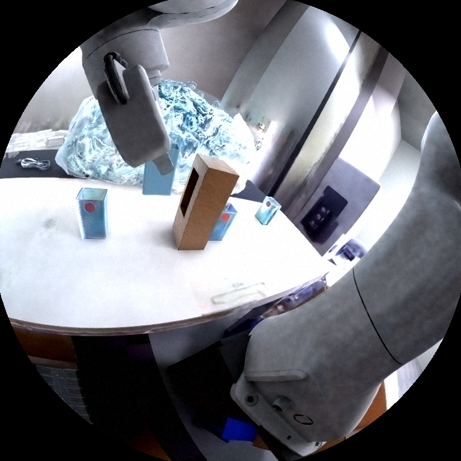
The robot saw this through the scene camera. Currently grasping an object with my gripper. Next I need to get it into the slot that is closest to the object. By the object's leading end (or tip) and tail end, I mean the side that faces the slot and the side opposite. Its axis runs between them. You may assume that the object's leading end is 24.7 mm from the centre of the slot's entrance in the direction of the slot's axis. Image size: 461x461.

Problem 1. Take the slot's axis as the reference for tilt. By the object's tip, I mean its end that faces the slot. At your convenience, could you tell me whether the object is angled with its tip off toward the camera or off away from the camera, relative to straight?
Toward

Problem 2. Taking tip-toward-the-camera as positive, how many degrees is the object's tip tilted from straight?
3 degrees

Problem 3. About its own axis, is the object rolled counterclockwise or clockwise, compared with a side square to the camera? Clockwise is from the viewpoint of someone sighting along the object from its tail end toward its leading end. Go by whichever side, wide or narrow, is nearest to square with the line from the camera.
clockwise

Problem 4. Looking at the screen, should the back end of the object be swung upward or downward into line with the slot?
upward
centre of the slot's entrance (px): (188, 192)
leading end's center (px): (174, 169)
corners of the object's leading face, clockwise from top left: (177, 143), (180, 150), (171, 195), (169, 185)
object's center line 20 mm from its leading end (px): (159, 168)
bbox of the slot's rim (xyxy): [180, 166, 199, 218]
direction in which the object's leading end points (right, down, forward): [0.86, -0.02, 0.51]
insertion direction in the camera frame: [0.82, 0.04, 0.58]
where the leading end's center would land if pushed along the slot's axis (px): (190, 172)
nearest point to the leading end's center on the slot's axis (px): (171, 190)
